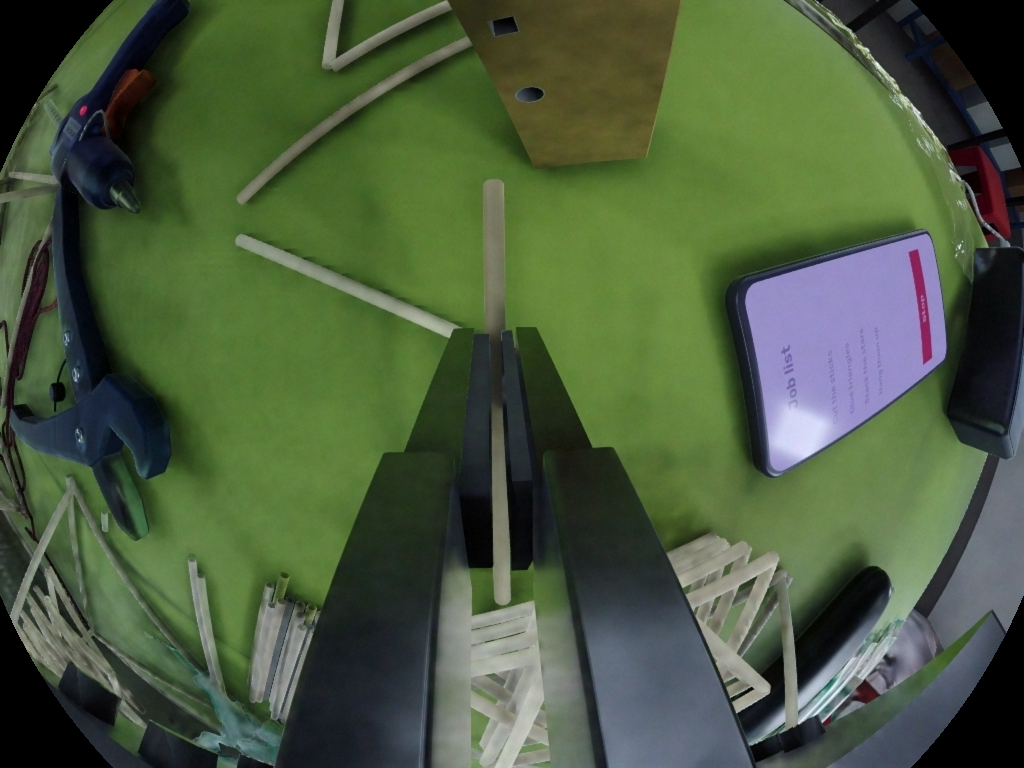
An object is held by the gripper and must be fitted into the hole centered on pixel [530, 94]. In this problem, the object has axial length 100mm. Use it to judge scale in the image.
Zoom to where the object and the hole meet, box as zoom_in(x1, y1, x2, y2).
zoom_in(350, 50, 670, 370)
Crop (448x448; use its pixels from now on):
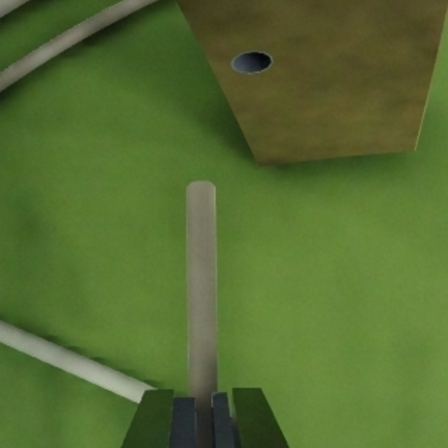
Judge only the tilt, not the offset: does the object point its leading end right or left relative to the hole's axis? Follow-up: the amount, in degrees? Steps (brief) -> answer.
Leading end at (201, 184)
30 mm back along its center line: (203, 386)
If it were straight, that would be at (221, 385)
The difference has a component of 18.6 px left
At about 7.08 px/mm, that's 18.6 / 7.08 = 2.6 mm
Its tail end leans asin(2.6 / 30) = 5° that way, so its leading end points right
Answer: right, 5°
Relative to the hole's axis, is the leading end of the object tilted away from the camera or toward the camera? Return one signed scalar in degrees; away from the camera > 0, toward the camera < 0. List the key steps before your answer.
If it were straight, the object would be seen about 67° from end-on
It's seen about 71° from end-on
Its tail end leans 71 - 67 = 4° away from the camera, so its leading end points toward the camera
Answer: -4
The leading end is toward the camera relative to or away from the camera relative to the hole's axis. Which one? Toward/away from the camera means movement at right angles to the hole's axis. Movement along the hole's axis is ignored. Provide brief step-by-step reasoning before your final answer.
Leading end at (201, 184), hole at (252, 62)
Gap along the axis ≈ 18.4 mm
Pushed straight in, it lands at (190, 83)
Its miss has a component of 13.9 px away from the camera
Scale that way ≈ 3.44 px/mm
Offset = 13.9 / 3.44 = 4.0 mm
Answer: away
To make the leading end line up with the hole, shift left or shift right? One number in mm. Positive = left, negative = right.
-9.5
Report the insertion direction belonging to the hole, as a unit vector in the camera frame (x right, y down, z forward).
[-0.10, -0.99, -0.13]
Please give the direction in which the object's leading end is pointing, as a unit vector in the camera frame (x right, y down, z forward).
[-0.01, -0.98, -0.19]
